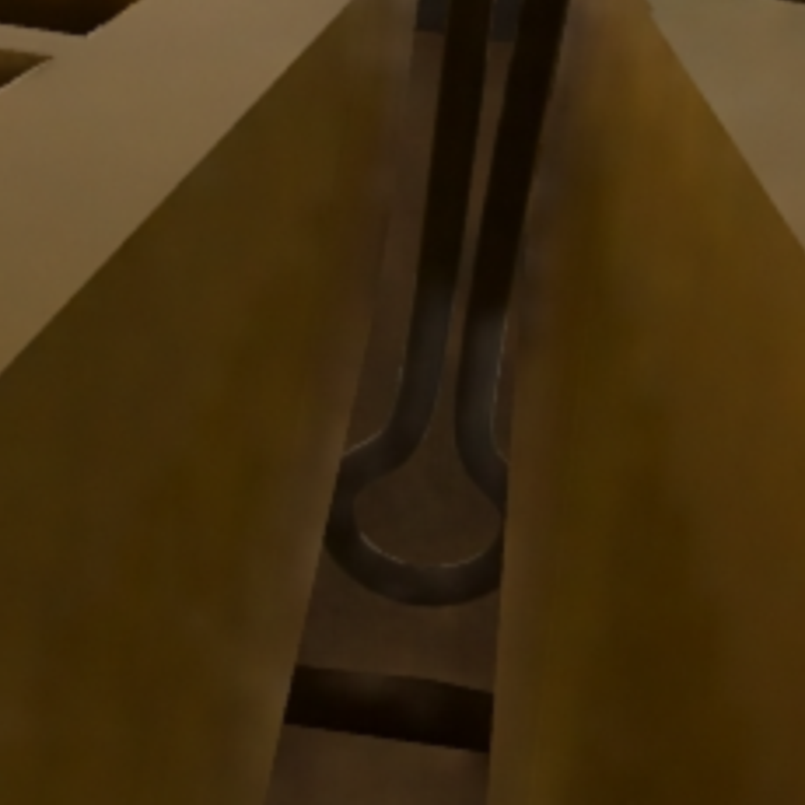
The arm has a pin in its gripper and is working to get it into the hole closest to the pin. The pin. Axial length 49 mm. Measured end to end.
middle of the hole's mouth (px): [391, 706]
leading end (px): [414, 600]
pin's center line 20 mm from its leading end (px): [481, 160]
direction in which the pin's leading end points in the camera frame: [-0.12, 0.87, 0.47]
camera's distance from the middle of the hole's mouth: 8.9 cm
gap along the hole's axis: 2.6 mm
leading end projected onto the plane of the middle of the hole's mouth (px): [407, 651]
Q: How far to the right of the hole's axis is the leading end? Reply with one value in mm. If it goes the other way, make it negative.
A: 0.3
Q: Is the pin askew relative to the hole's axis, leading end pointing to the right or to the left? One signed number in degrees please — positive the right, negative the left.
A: -1
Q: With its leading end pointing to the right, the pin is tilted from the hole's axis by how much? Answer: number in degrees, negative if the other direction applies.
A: -1
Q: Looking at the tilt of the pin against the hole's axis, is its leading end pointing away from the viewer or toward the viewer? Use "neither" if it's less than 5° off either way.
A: neither
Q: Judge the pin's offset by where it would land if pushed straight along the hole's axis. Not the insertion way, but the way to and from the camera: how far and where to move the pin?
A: 2.8 mm closer to the camera
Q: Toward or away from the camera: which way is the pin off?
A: Away from the camera
